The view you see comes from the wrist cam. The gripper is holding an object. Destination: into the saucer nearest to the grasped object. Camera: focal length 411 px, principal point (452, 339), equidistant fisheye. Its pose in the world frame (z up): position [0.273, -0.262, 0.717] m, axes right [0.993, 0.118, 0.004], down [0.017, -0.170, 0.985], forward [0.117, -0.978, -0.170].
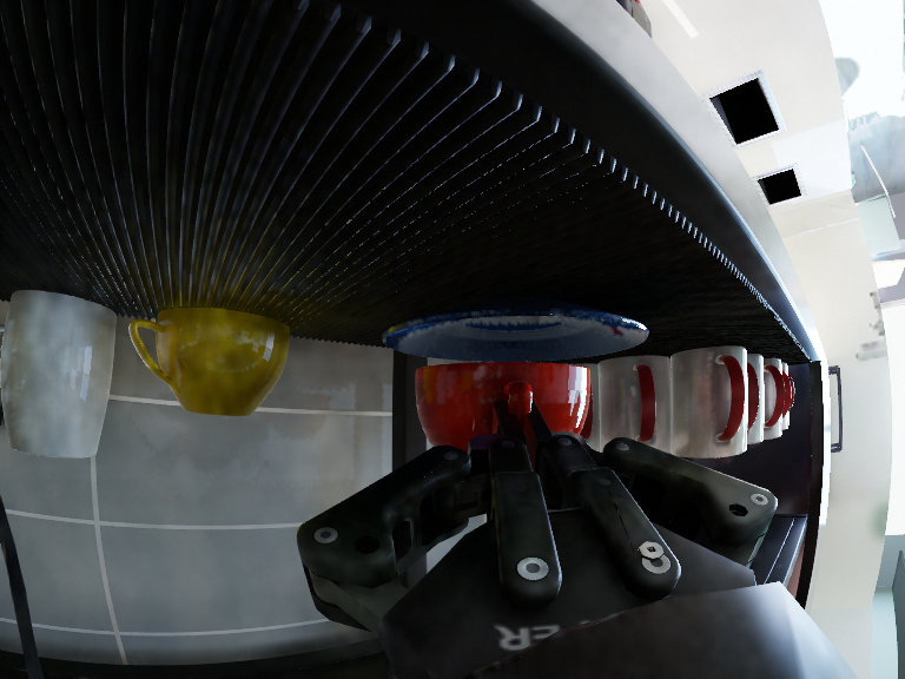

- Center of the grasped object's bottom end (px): (503, 370)
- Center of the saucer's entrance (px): (512, 343)
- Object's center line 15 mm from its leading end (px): (502, 398)
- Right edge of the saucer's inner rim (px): (631, 340)
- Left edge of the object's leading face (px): (417, 370)
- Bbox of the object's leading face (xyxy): [416, 360, 590, 377]
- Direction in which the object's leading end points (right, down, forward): [0.01, -0.99, 0.17]
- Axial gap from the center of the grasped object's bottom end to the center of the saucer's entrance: 14.5 mm
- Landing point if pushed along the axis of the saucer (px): (502, 344)
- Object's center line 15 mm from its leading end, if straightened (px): (503, 398)
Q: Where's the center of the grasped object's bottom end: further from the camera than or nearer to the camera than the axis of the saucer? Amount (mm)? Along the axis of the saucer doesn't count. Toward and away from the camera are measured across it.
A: Can't tell exactly from this view: somewhere between 3.0 mm nearer and 14.0 mm further. I'd look again from closer, or from another side.
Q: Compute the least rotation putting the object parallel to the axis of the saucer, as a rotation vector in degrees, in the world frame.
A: [0, 1, 0]
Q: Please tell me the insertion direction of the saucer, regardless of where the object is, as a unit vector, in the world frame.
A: [0.00, 0.00, -1.00]
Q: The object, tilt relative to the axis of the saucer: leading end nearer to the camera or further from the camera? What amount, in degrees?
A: 0°
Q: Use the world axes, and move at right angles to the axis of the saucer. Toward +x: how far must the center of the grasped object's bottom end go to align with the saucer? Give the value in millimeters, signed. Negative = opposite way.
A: +5.0
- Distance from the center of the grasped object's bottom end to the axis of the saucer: 5.6 mm
